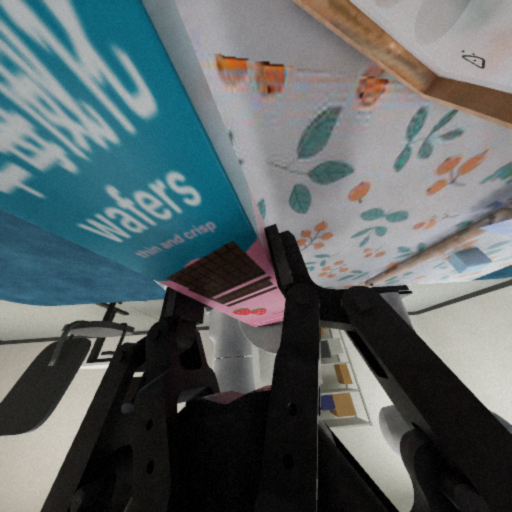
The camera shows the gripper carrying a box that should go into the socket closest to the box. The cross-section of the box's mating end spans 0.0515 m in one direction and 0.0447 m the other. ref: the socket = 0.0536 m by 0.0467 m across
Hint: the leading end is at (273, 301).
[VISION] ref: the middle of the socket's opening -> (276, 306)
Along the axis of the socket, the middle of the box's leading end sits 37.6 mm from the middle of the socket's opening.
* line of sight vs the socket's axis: 16 deg
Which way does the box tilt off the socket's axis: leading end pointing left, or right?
right
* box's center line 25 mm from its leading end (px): (267, 294)
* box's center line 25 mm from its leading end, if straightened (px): (271, 293)
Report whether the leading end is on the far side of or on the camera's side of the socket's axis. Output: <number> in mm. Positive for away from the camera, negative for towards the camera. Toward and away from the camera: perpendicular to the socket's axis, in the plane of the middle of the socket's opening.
-5.0
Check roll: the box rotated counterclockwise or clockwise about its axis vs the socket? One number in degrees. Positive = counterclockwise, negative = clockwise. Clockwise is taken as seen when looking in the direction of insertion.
5
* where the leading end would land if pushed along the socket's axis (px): (276, 310)
